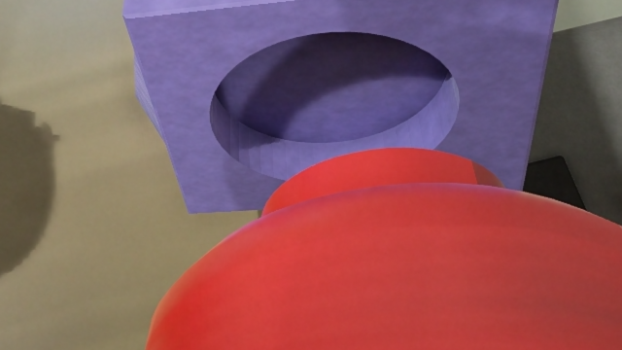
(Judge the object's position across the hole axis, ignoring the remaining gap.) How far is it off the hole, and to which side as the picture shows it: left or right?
9.0 mm to the right
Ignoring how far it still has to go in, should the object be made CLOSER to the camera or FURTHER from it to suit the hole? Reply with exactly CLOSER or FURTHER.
CLOSER
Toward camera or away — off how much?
3.1 mm away from the camera.
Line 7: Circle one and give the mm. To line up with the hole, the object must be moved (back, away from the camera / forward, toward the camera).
Forward, toward the camera, 3.1 mm
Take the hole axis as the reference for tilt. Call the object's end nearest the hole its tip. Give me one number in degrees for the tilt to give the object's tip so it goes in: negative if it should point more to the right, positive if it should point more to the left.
-2°
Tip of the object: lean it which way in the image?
Right
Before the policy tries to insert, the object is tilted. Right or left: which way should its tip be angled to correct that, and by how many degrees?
Right, 2 degrees
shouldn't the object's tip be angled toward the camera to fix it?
yes
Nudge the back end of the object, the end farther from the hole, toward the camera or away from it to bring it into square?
Away from it
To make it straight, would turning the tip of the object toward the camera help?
Yes
